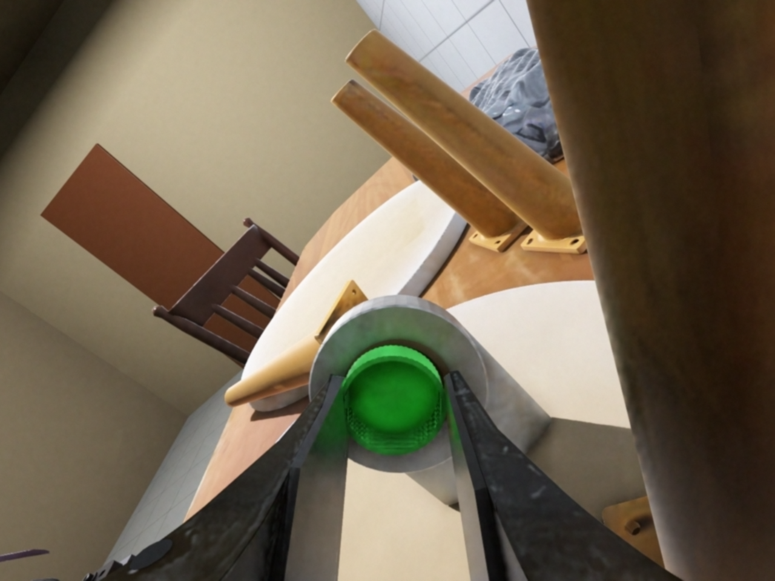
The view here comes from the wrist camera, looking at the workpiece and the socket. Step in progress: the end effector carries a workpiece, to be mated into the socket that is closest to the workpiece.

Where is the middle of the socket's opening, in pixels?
[397, 392]

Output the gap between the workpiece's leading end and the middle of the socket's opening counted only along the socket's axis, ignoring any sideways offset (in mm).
3.3

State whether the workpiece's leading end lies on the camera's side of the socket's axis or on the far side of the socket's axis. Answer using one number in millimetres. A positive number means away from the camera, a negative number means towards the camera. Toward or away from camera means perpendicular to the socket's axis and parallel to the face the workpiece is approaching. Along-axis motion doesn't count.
-2.5

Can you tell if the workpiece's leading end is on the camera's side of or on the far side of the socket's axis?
Camera's side

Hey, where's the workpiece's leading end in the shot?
[393, 390]

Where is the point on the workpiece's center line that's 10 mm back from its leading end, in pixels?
[392, 404]

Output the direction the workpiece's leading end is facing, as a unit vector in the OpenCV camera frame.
[0.02, -0.20, 0.98]

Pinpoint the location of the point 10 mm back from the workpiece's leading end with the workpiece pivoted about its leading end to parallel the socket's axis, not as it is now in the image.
[392, 403]

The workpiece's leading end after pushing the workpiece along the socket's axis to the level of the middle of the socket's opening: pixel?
[393, 386]

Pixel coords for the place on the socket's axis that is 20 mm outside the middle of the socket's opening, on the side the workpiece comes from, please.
[398, 421]
